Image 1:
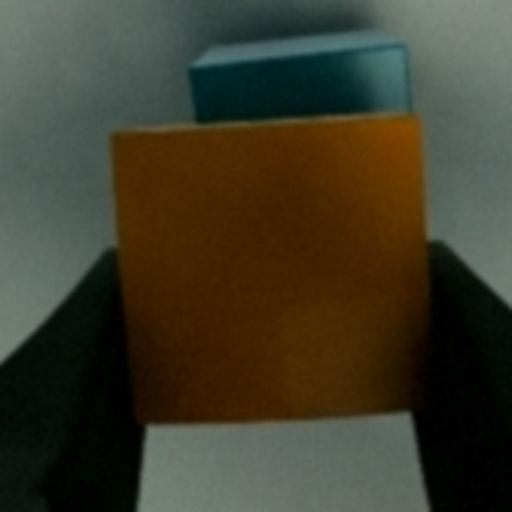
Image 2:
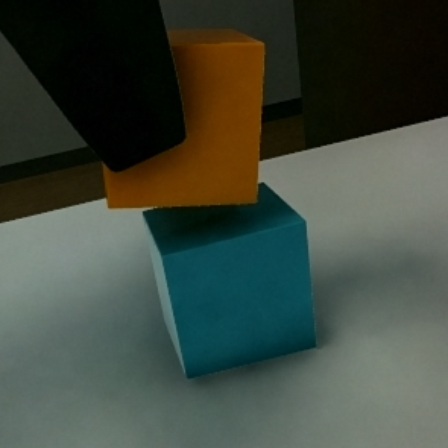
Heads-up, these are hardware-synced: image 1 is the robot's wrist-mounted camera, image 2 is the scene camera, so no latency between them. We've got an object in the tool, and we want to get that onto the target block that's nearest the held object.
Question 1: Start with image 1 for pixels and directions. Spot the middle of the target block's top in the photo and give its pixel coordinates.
(309,162)
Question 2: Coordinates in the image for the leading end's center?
(278,232)
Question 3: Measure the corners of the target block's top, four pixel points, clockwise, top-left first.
(186,66), (407,42), (424,250), (215,274)
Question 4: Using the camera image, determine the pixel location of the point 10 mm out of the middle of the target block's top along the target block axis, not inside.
(310,175)
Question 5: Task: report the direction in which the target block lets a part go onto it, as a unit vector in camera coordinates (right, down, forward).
[-0.04, -0.17, 0.98]
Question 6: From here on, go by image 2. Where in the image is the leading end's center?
(174,186)
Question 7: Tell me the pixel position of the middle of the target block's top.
(217,214)
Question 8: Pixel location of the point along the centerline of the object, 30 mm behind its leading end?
(173,75)
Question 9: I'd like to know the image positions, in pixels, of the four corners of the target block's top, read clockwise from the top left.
(140,209), (264,180), (307,219), (160,255)
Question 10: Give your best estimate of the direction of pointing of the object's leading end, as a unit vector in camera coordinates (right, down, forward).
[0.00, 0.87, 0.50]
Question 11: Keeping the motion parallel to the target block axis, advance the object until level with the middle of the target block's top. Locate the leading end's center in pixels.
(179,215)
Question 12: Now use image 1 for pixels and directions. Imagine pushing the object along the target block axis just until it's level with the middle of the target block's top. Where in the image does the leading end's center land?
(278,216)
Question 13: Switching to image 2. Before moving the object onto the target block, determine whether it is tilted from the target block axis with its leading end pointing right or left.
Left
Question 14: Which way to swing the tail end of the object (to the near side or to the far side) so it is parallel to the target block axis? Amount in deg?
Near side, 1.0 degrees
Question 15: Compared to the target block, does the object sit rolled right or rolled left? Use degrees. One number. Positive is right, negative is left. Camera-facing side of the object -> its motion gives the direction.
-3.3
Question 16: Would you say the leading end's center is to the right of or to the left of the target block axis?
Left
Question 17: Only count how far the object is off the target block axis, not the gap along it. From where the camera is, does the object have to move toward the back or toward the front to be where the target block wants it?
front
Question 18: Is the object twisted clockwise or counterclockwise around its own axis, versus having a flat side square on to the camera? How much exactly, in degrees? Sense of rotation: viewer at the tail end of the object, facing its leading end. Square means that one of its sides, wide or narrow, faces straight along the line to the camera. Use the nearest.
Counterclockwise, 6.6 degrees
